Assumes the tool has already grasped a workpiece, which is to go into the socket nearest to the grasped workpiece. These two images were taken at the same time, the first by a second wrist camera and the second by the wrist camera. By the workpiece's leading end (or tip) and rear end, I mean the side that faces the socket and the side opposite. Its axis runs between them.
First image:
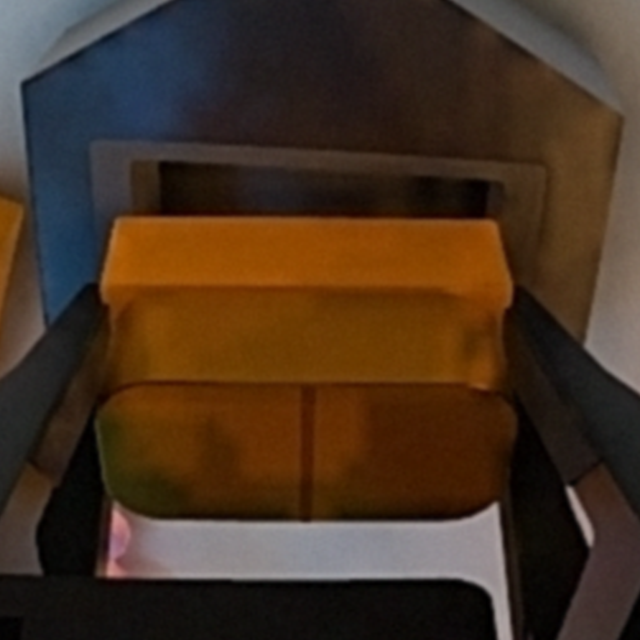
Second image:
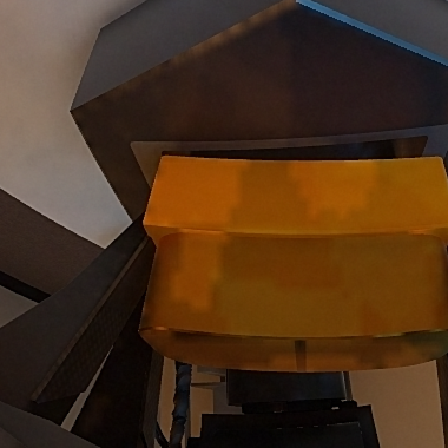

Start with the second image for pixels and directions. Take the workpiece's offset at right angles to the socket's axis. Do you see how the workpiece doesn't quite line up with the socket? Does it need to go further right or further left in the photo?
It needs to go further left.

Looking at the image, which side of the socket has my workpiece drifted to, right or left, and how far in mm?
Right, 1 mm

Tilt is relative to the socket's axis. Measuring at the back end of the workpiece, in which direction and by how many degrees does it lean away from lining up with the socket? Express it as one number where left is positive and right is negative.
+5°

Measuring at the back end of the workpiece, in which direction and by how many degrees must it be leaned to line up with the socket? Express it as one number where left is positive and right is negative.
-5°

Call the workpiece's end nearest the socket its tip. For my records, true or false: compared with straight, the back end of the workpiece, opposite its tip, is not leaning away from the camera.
True

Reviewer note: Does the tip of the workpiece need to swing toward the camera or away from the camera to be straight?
The tip needs to swing 5° toward the camera.

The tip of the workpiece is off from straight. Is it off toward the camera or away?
away

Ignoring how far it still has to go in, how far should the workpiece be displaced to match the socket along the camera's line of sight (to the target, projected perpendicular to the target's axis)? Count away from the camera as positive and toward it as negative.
+4 mm

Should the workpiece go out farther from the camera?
Yes
